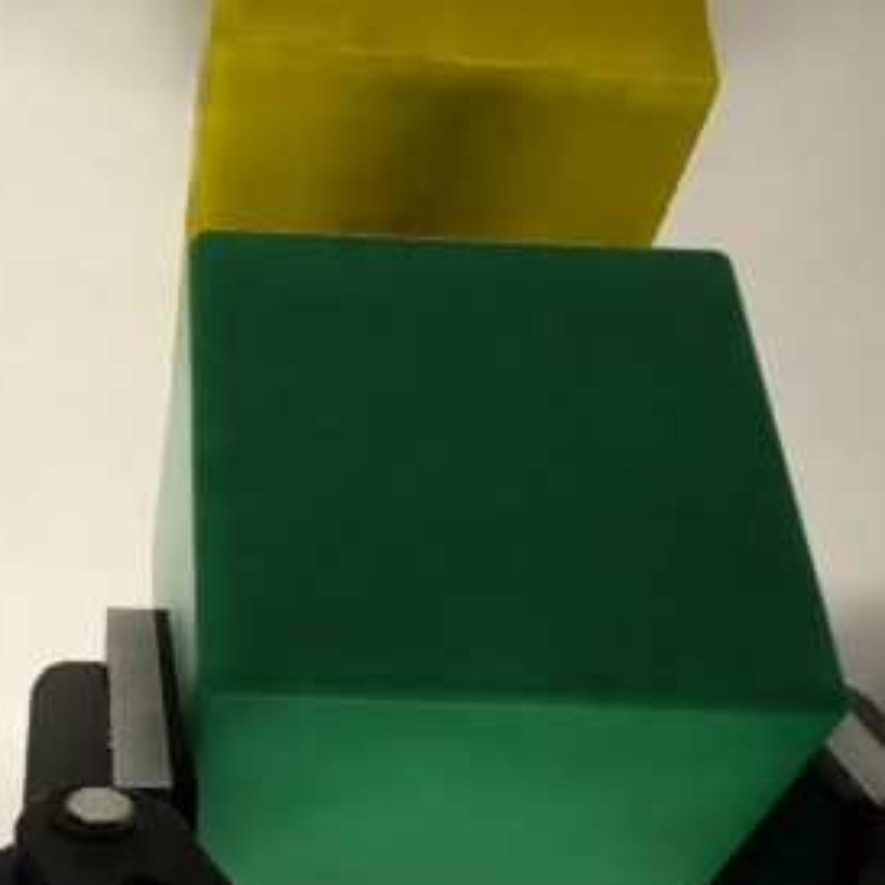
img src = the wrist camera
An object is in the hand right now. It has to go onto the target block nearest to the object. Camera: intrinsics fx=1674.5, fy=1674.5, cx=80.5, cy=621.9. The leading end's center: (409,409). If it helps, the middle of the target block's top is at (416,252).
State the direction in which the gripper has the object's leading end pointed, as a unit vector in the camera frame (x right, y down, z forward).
[0.02, -0.83, 0.55]

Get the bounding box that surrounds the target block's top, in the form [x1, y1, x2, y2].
[170, 38, 728, 422]

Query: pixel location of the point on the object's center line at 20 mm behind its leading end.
(426,567)

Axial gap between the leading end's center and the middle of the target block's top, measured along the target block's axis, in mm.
18 mm

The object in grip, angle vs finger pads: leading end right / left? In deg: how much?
1° right

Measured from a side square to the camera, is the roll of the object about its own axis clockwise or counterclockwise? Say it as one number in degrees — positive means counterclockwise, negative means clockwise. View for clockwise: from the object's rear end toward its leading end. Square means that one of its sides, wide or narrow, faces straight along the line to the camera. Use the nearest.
-15

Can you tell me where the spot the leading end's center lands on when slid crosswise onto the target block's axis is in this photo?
(418,380)

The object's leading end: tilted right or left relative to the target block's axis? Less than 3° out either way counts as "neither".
Left

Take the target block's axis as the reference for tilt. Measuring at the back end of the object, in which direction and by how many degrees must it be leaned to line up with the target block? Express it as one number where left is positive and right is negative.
+4°

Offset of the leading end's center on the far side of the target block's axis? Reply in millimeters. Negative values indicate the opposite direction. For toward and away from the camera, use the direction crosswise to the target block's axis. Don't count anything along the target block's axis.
4

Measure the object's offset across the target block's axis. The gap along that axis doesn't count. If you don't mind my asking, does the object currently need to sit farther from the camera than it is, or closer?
closer

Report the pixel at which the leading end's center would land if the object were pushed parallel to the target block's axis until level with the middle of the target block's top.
(407,281)
